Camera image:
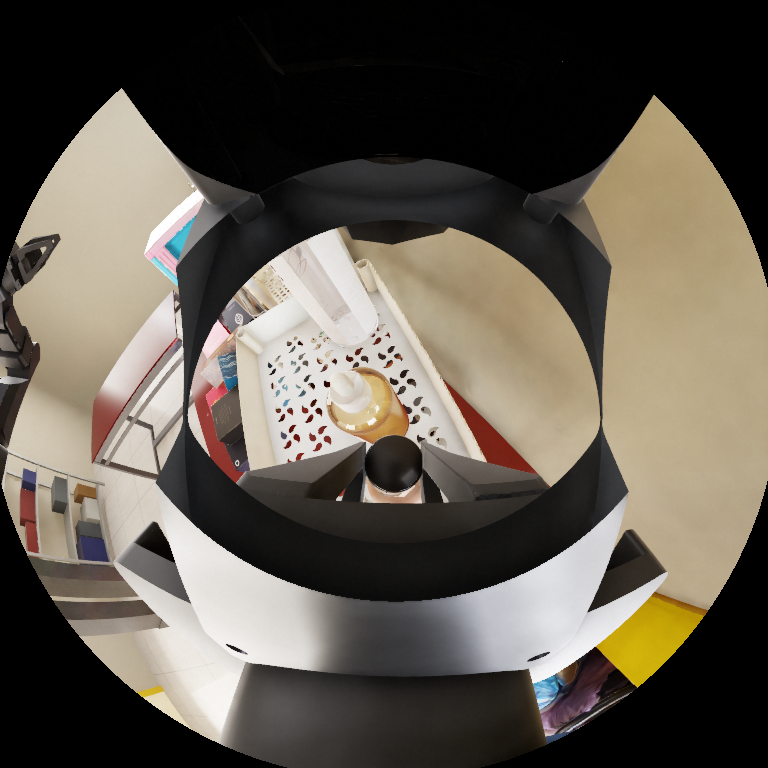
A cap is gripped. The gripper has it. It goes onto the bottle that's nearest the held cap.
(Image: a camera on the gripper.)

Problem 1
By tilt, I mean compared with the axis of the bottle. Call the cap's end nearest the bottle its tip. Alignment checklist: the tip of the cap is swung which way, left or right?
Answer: left
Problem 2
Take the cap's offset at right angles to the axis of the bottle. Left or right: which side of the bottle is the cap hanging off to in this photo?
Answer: right
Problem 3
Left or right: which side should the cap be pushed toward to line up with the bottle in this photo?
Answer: left
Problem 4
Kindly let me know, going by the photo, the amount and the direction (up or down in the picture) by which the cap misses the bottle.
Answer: Up, 3.8 mm
